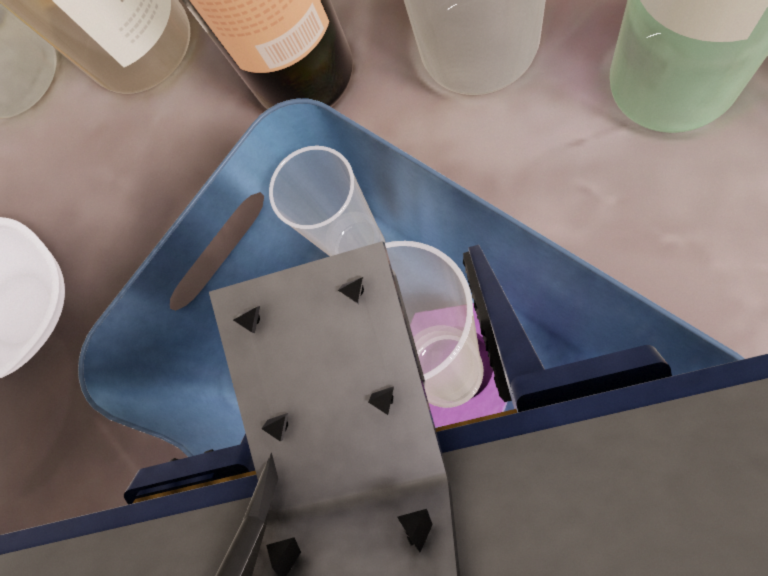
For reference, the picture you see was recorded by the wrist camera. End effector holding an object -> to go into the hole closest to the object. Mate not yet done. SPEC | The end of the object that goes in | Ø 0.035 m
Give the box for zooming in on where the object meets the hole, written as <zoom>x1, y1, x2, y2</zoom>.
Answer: <zoom>340, 290, 520, 470</zoom>
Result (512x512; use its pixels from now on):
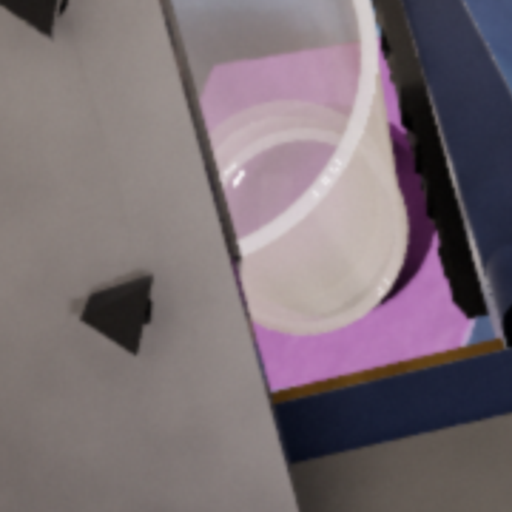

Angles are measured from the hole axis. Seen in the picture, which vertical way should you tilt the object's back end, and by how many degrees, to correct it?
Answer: Down, 4°

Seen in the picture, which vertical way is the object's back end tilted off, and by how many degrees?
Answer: Up, 4°

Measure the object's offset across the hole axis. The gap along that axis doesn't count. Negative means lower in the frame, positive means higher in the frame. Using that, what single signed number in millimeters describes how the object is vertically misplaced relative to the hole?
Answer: -4.0 mm

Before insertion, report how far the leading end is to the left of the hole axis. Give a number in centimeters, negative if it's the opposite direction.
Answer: +0.37

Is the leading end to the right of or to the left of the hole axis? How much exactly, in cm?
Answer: 0.37 cm left

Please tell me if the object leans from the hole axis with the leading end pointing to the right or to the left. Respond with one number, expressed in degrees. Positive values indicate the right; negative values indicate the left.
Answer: +2

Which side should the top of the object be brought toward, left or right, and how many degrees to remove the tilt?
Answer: Right, 2°

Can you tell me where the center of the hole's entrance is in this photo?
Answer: [328, 208]

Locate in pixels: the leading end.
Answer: [304, 230]

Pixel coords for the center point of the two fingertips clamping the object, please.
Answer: [183, 41]

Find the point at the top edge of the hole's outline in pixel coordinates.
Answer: [324, 103]

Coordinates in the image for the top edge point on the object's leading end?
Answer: [302, 129]

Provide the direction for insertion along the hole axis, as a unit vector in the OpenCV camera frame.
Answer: [0.21, 0.24, 0.95]

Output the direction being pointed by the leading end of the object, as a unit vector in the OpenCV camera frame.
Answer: [0.25, 0.31, 0.92]

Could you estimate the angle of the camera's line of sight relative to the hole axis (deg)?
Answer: 8

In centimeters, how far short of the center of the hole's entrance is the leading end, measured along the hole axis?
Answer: Unclear from nearly end-on: about 0.00 to 2.50 cm. A side view would settle it.

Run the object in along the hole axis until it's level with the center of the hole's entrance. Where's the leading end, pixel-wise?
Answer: [306, 233]

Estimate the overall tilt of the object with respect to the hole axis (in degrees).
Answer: 5
